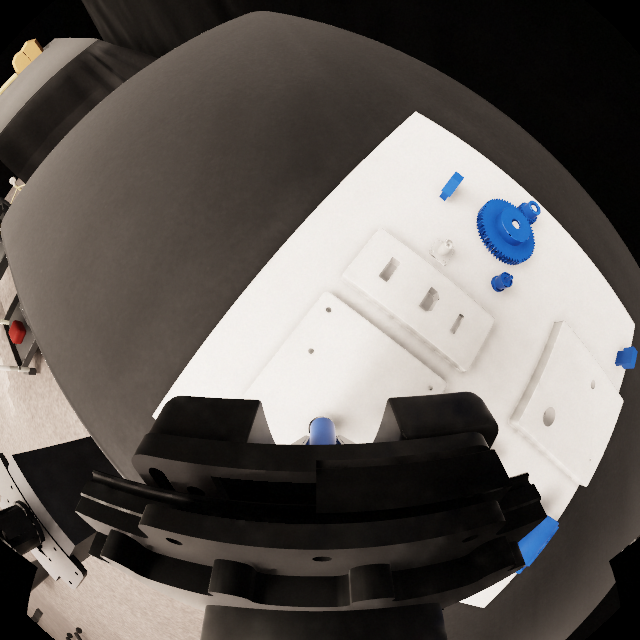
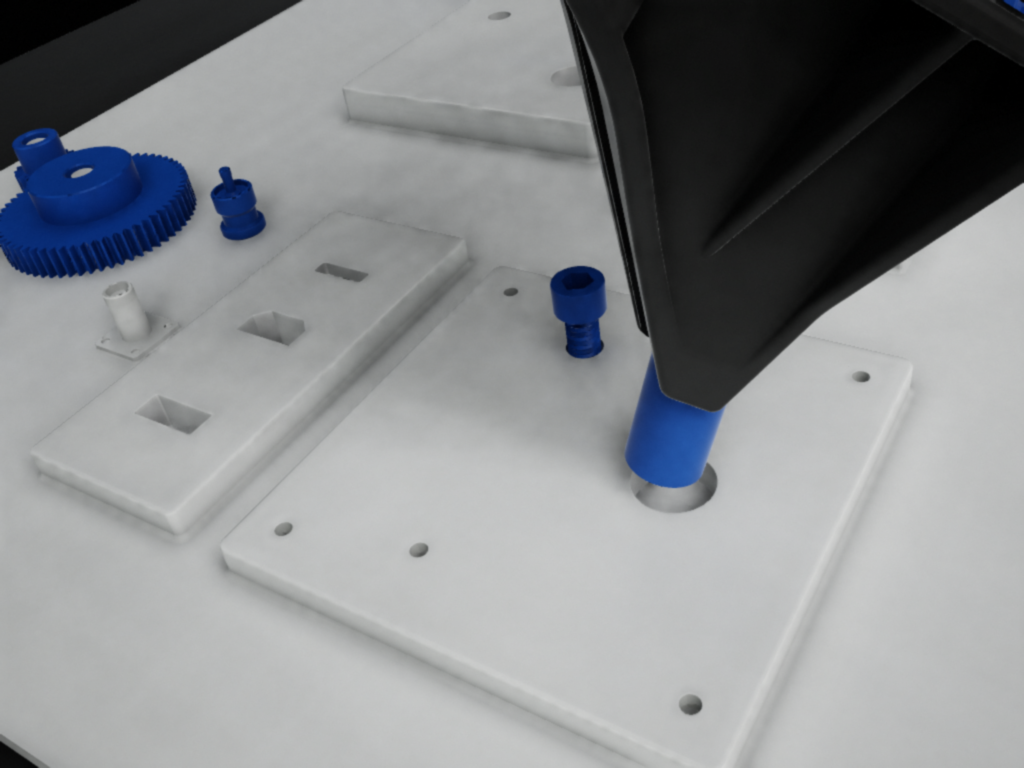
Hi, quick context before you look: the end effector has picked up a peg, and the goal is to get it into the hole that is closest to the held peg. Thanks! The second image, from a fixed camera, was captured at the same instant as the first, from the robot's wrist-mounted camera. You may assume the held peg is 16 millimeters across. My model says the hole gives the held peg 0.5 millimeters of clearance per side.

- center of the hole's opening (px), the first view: x=321, y=428
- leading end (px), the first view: x=322, y=427
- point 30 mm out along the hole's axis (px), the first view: x=322, y=439
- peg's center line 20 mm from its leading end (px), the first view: x=322, y=443
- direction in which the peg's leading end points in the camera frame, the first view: [0.00, -0.10, 0.99]
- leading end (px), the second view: x=663, y=460
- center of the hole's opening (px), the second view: x=673, y=480
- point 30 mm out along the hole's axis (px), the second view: x=668, y=365
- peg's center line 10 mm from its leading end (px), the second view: x=675, y=423
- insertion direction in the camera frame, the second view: [0.13, 0.76, 0.63]
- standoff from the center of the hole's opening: 0.0054 m
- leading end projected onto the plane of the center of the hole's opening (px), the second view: x=664, y=479
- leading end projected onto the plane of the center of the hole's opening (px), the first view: x=322, y=426

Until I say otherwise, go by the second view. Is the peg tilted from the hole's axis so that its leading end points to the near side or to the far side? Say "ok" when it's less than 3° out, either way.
ok

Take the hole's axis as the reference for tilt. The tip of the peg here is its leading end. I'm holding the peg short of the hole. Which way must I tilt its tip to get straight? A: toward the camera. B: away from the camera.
B

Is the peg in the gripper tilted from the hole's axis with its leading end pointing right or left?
left

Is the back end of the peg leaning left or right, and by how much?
Right, 15.0°

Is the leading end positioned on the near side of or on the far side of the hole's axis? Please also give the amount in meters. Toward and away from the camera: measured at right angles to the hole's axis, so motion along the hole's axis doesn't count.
far side, 0.0003 m

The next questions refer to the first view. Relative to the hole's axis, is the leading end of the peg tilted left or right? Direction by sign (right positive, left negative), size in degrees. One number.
0.8

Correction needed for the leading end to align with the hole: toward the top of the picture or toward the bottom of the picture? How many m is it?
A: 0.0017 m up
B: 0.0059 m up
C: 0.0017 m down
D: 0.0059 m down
C

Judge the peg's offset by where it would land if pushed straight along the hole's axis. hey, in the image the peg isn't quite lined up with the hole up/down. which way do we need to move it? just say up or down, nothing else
down
